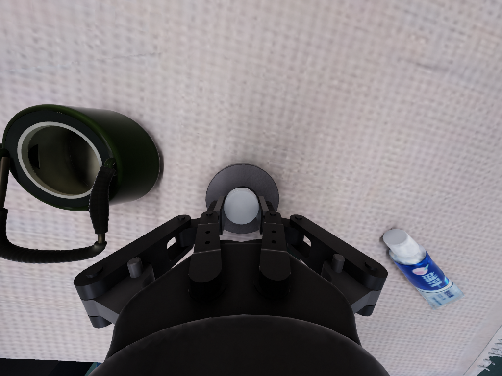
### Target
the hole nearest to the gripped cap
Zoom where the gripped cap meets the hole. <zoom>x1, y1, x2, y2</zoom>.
<zoom>190, 150, 290, 250</zoom>
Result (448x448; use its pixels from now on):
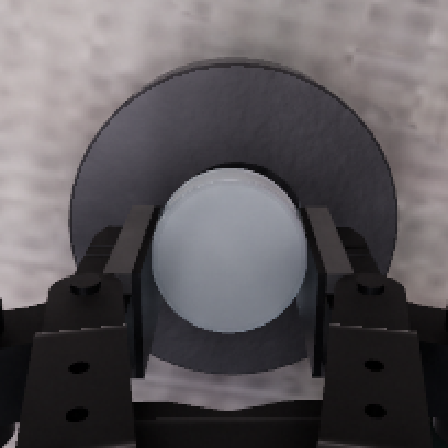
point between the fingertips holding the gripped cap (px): (230, 255)
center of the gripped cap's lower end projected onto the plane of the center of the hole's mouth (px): (229, 221)

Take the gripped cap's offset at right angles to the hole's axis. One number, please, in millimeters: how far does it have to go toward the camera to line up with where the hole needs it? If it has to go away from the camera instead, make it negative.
-2 mm
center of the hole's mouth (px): (236, 228)

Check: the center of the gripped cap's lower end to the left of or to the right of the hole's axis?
left
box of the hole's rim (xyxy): [167, 162, 304, 291]

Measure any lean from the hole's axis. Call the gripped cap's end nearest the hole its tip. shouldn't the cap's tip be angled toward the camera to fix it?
yes

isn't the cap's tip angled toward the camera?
no
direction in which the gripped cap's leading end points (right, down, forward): [-0.06, -0.05, 1.00]
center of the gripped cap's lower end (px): (230, 240)
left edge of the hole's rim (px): (167, 231)
